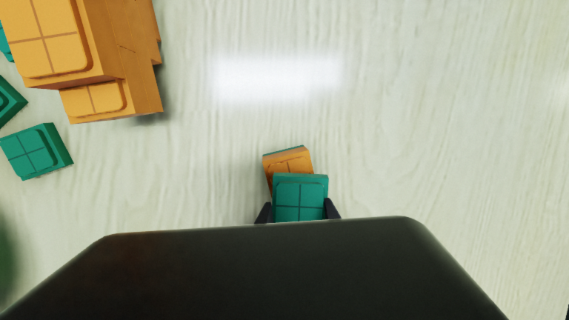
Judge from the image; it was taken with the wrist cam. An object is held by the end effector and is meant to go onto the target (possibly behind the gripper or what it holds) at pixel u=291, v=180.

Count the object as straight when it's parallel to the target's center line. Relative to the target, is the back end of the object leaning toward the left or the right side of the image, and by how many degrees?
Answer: Toward the left side, 7 degrees
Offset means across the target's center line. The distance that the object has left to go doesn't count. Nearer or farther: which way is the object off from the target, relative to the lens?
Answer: Farther
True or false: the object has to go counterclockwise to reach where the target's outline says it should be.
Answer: True.
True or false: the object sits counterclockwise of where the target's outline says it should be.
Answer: False.
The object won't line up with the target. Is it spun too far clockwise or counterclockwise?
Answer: It's spun 15° too far clockwise.
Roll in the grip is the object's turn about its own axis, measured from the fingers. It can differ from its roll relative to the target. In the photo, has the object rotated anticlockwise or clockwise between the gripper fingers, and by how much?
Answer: It has rotated 7° clockwise between the fingers.
